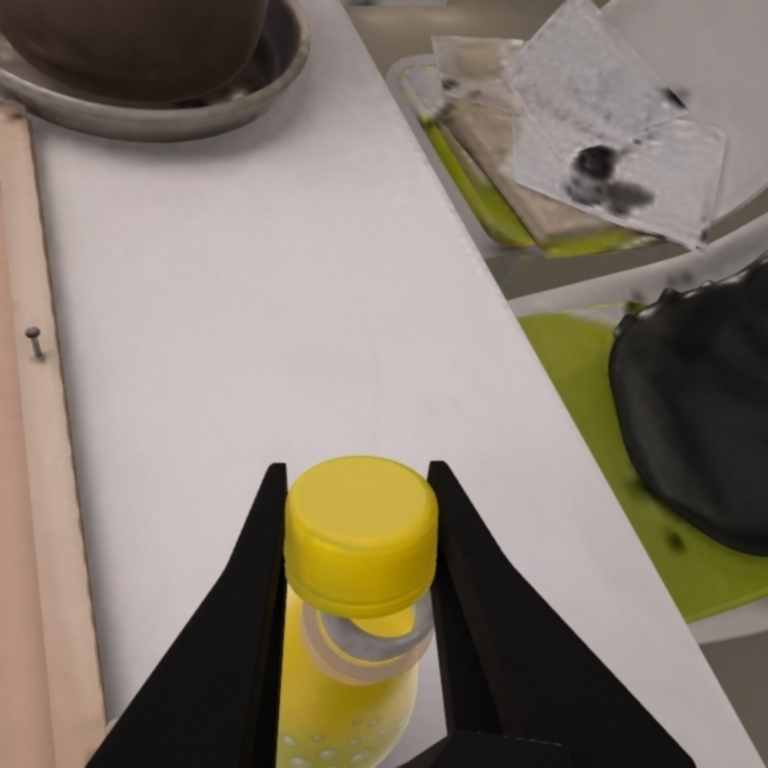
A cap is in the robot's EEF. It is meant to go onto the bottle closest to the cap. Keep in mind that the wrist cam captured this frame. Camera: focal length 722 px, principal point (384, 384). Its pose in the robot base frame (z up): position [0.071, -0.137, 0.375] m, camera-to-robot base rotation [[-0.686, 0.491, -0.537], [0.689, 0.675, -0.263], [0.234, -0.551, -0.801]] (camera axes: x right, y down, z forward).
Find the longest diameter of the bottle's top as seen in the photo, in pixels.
118

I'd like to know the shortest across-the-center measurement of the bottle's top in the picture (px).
107

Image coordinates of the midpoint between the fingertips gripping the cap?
(357, 479)

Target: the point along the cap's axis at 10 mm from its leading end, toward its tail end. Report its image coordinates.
(361, 526)

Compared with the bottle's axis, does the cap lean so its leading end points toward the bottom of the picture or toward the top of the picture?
down

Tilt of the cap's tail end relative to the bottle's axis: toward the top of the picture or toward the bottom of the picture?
up

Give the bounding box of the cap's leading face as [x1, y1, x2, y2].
[284, 515, 435, 622]

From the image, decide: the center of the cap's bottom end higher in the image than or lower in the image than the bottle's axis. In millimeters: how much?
0.3 mm higher

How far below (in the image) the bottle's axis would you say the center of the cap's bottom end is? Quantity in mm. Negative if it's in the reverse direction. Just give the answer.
-0.3

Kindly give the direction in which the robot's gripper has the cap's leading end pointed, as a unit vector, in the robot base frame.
[0.20, 0.43, -0.88]

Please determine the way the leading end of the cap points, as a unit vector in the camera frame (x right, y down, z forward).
[-0.05, 0.87, 0.48]

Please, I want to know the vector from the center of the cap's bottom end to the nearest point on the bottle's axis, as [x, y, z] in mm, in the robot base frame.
[-5.7, 6.2, 0.0]

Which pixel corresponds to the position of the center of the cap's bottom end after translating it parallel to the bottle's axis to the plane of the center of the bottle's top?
(348, 583)

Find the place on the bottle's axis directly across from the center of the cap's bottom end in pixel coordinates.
(399, 568)

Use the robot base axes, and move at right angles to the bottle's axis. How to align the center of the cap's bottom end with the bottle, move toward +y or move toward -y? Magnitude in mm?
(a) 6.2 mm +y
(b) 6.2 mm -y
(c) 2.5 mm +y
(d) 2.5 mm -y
a

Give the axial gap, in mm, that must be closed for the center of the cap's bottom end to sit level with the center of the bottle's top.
11.9 mm

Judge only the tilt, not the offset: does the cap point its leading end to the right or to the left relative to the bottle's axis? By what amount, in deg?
9 degrees right

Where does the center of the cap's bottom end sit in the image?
(359, 563)

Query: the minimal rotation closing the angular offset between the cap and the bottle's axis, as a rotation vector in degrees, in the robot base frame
[-26, 12, 0]

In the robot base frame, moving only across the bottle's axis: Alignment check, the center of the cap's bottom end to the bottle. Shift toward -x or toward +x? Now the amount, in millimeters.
5.7 mm -x

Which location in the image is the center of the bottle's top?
(385, 587)

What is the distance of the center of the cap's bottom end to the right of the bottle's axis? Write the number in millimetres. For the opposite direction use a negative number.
-8.4

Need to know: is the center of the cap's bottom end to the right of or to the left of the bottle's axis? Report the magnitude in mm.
8.4 mm left

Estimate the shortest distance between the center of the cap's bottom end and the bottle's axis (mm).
8.4
